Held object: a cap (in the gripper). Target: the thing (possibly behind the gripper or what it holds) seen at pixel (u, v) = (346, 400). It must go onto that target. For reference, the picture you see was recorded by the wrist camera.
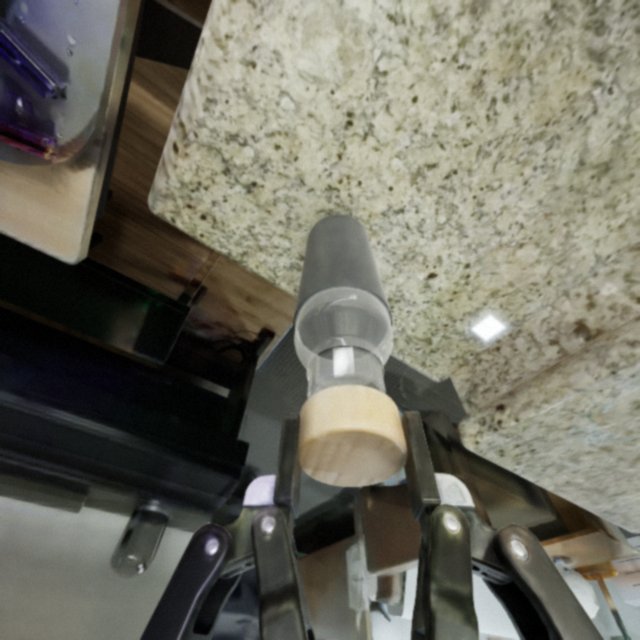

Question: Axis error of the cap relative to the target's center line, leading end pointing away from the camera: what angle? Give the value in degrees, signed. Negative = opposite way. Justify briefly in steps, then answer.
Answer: If it were straight, the cap would be seen about 55° from end-on
It's seen about 54° from end-on
Its rear end leans 55 - 54 = 1° closer to the camera, so its leading end points farther from the camera
So: +1
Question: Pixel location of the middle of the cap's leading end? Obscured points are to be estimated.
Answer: [348, 417]
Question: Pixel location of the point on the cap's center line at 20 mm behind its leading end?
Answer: [351, 455]
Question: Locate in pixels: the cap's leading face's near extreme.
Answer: [346, 383]
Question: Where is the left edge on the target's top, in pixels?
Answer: [307, 402]
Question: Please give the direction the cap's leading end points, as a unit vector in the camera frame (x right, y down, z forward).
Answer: [0.02, -0.58, 0.81]
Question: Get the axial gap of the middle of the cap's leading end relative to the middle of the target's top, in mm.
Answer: 12.1 mm
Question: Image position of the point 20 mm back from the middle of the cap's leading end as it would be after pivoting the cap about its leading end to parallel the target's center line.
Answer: [350, 455]
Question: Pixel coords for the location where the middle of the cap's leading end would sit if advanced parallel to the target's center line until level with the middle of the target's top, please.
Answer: [347, 397]
